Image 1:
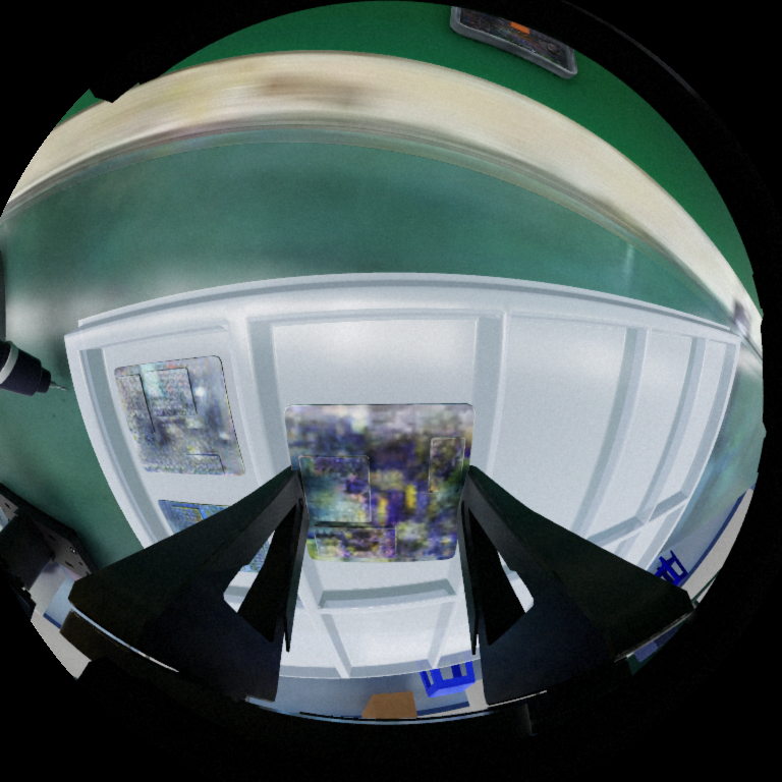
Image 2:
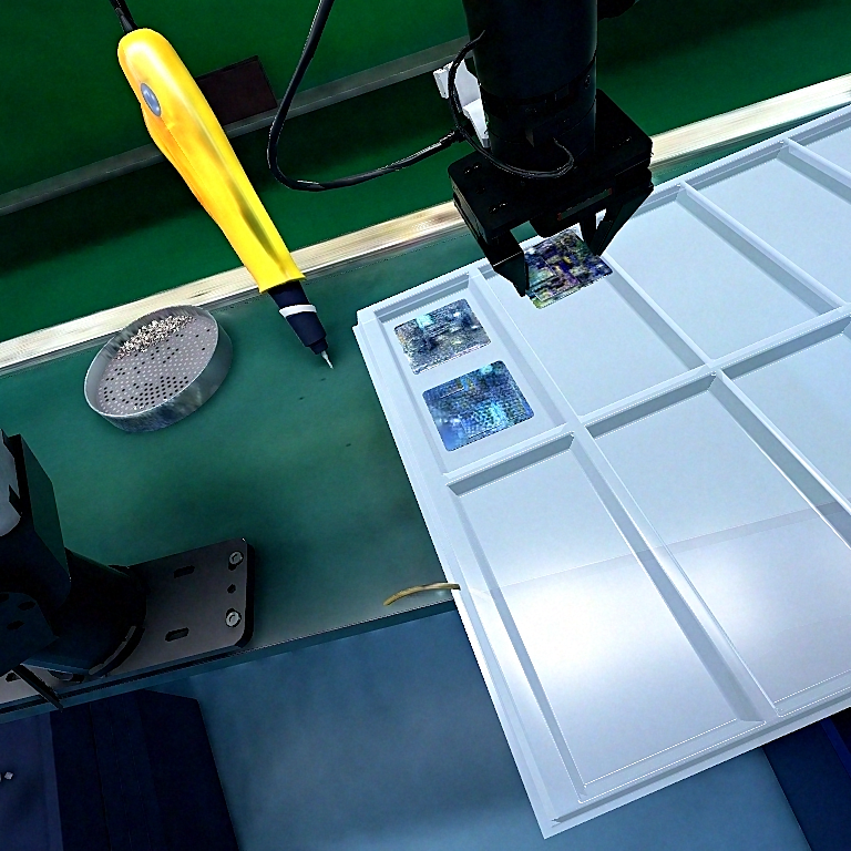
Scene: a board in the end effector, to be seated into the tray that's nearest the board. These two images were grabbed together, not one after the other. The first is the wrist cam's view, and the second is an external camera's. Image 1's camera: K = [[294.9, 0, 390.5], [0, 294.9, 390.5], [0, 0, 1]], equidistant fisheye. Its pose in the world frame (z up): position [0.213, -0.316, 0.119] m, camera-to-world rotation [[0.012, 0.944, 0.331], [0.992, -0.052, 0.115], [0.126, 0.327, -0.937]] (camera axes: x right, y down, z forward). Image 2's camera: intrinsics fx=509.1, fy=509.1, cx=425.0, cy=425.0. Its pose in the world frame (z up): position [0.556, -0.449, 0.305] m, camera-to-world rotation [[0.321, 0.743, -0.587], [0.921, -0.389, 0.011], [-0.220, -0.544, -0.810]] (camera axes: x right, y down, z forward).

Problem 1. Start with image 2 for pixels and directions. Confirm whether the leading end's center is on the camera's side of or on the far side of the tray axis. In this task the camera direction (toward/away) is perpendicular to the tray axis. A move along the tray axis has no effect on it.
Far side
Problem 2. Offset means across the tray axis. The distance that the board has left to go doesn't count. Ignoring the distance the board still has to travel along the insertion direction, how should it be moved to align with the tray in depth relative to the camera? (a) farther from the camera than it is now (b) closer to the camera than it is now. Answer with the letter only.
b
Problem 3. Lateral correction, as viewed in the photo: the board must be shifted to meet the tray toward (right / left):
Right
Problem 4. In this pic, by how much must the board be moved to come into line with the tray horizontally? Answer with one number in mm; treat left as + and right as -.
-16 mm
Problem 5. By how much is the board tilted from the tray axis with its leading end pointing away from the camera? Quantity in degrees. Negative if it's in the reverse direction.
-1
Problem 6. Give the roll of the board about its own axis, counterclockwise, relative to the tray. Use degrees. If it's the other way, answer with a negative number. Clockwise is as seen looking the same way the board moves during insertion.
-1
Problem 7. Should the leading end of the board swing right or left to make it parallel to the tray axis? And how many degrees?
Left, 7 degrees
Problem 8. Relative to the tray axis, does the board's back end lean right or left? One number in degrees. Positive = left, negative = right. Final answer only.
7
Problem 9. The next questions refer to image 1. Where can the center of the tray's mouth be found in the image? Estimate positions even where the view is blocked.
[385, 514]
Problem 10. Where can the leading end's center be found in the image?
[380, 496]
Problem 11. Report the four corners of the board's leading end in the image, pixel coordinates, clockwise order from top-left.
[283, 403], [475, 402], [454, 557], [310, 558]
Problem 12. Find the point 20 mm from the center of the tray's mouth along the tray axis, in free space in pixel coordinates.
[390, 547]
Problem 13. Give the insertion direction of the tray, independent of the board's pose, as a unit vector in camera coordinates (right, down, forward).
[-0.13, -0.33, 0.94]
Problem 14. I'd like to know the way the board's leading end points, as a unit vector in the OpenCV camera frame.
[-0.02, -0.27, 0.96]
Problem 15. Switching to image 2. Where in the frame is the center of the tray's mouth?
[577, 309]
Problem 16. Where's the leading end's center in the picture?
[555, 267]
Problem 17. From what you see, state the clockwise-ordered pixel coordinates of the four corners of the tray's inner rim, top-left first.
[476, 267], [575, 226], [707, 363], [578, 417]
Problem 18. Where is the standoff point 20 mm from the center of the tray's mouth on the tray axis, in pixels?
[577, 288]
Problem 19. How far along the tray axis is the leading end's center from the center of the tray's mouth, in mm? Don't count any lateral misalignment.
21 mm
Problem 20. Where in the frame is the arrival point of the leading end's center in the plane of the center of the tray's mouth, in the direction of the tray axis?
[555, 288]
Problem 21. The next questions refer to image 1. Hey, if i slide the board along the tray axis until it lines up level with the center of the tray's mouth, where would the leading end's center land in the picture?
[375, 463]
